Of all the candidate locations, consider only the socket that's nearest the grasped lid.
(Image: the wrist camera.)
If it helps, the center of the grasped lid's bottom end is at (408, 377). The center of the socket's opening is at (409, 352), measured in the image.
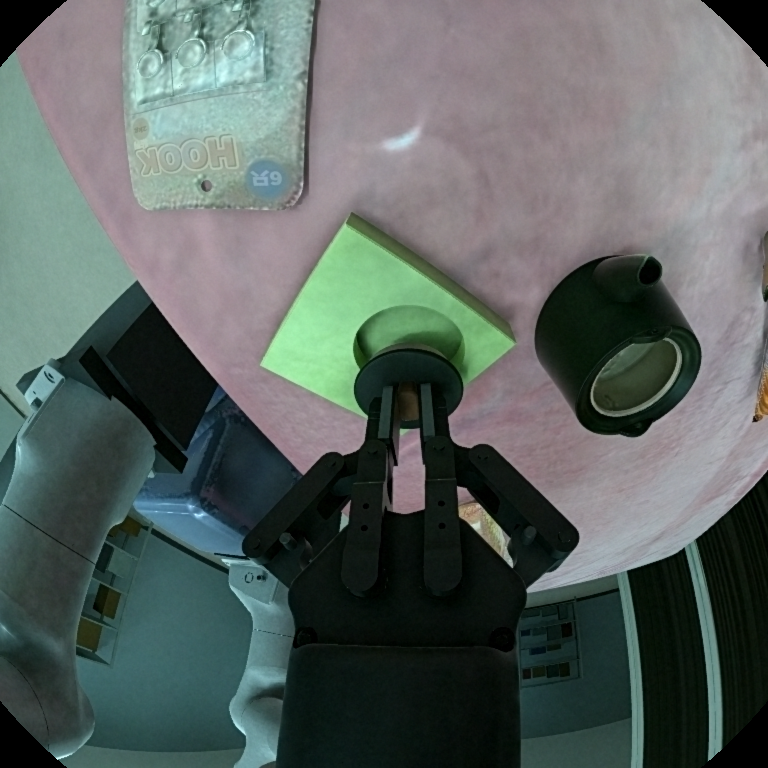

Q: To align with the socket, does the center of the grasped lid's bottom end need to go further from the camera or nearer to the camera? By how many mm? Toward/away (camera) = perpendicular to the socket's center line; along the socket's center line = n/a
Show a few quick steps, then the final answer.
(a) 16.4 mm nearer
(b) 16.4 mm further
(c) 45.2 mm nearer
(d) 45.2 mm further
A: Leading end at (408, 377), socket at (409, 352)
Gap along the axis ≈ 2.6 mm
Pushed straight in, it lands at (408, 374)
Its miss has a component of 21.7 px further from the camera
Scale that way ≈ 1.32 px/mm
Offset = 21.7 / 1.32 = 16.4 mm
Answer: a
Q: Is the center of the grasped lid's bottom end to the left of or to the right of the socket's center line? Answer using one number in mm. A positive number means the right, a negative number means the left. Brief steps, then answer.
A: Leading end at (408, 377), socket at (409, 352)
Gap along the axis ≈ 2.6 mm
Pushed straight in, it lands at (408, 374)
Its miss has a component of 0.3 px to the left
Scale that way ≈ 1.77 px/mm
Offset = 0.3 / 1.77 = 0.2 mm
Answer: -0.2
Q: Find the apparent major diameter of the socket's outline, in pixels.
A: 112 px
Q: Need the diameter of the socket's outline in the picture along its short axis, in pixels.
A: 86 px
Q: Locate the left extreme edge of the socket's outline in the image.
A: (353, 352)
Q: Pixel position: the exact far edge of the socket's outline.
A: (408, 391)
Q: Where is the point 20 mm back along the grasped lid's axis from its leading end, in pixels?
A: (408, 402)
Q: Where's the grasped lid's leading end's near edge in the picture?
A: (408, 341)
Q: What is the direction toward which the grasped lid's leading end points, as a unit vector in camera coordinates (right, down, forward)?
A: [0.04, -0.68, 0.73]
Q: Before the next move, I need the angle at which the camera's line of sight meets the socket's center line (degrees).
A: 40°
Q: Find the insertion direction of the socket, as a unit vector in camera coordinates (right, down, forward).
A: [0.06, -0.71, 0.71]
